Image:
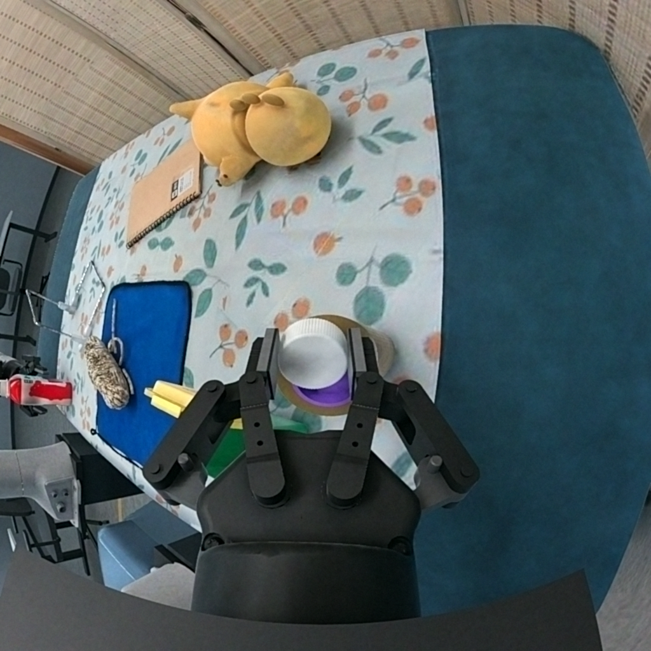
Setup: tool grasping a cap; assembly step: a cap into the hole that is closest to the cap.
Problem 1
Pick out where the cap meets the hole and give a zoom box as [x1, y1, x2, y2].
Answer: [170, 210, 410, 450]
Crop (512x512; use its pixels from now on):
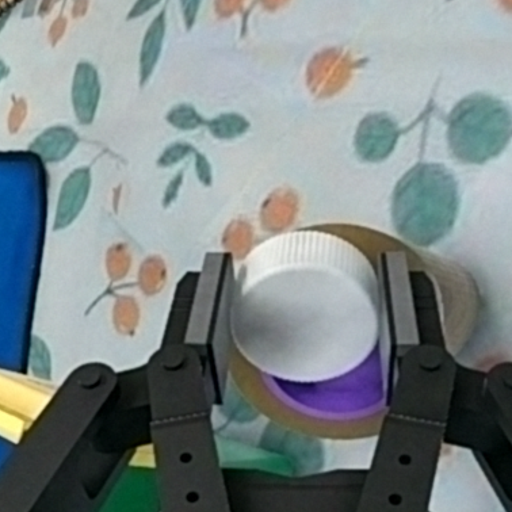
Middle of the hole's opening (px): (333, 365)
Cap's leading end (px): (306, 292)
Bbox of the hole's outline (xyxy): [267, 311, 399, 412]
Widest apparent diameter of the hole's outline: 133 px
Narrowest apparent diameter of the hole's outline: 100 px
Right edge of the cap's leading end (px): (377, 301)
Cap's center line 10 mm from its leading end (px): (305, 313)
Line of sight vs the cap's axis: 35.6 degrees
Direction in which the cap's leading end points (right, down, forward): [0.00, -0.53, 0.85]
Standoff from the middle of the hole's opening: 2.5 mm
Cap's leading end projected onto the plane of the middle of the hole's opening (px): (307, 287)

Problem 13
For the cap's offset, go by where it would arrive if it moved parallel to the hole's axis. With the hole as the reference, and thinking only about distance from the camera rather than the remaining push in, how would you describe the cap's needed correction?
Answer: Further from the camera

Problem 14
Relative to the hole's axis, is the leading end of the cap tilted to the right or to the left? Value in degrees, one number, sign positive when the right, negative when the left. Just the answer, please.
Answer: -6.0

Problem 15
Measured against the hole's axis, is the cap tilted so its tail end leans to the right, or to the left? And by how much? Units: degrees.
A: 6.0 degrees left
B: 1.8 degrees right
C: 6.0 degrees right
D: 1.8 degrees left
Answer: C
